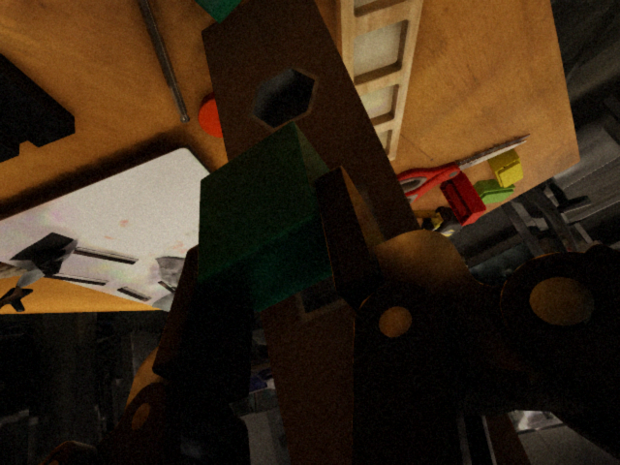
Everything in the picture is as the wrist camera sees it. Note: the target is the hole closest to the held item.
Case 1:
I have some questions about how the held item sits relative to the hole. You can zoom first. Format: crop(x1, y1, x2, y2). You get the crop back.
crop(180, 140, 430, 390)
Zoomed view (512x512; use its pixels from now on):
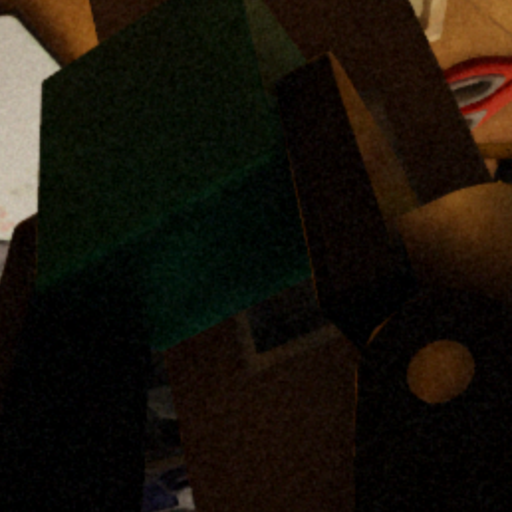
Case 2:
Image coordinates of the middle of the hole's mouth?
(313, 226)
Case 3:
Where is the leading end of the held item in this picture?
(241, 203)
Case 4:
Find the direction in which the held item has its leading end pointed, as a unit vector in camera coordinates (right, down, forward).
[0.49, 0.45, 0.75]
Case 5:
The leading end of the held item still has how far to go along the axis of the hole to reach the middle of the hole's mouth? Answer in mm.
25.7 mm
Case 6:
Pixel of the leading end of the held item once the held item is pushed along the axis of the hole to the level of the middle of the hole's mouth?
(298, 247)
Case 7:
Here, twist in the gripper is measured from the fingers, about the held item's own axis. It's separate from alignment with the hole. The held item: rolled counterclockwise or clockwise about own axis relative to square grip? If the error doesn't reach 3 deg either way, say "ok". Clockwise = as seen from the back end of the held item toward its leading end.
ok
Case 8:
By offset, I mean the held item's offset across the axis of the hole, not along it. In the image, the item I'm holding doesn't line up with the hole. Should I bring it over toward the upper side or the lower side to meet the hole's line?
upper
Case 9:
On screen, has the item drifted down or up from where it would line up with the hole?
Down
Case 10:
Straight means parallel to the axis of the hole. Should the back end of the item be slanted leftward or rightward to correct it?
It should be slanted rightward.
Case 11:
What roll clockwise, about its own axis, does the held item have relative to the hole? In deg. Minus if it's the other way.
+0.3
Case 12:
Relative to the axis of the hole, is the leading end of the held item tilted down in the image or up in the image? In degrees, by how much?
down, 9.8 deg
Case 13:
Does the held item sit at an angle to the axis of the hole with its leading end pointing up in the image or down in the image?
down
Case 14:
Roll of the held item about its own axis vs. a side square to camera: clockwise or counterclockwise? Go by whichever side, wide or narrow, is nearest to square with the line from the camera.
clockwise
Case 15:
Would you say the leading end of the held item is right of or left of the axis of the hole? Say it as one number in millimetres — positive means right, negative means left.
-2.9
